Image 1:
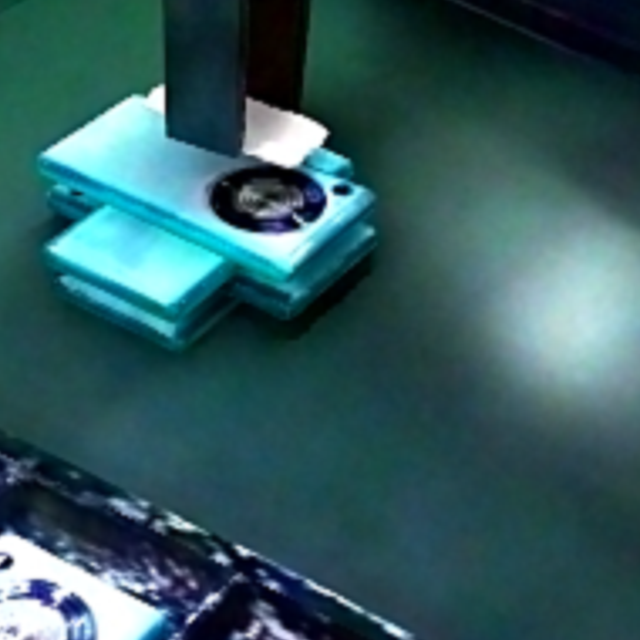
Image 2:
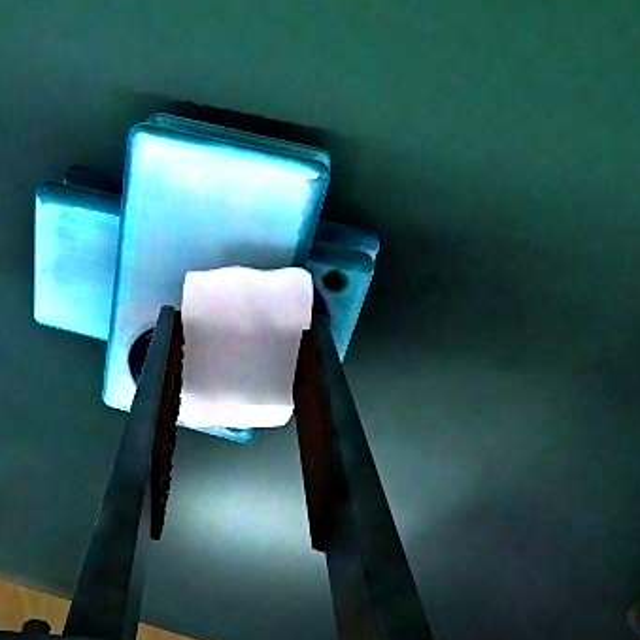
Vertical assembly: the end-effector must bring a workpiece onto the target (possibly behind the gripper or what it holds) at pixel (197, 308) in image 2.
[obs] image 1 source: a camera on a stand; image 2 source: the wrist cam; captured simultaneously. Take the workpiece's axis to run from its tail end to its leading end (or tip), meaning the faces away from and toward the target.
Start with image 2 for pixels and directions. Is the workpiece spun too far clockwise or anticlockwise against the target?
anticlockwise
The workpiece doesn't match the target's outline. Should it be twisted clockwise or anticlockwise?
clockwise
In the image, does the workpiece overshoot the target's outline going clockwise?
No.
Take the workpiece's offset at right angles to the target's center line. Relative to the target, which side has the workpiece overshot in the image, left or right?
Right
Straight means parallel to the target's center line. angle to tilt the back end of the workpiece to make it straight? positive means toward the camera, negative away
+3°
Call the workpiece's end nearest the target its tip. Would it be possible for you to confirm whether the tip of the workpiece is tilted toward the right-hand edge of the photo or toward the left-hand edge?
It is tilted toward the left-hand edge.
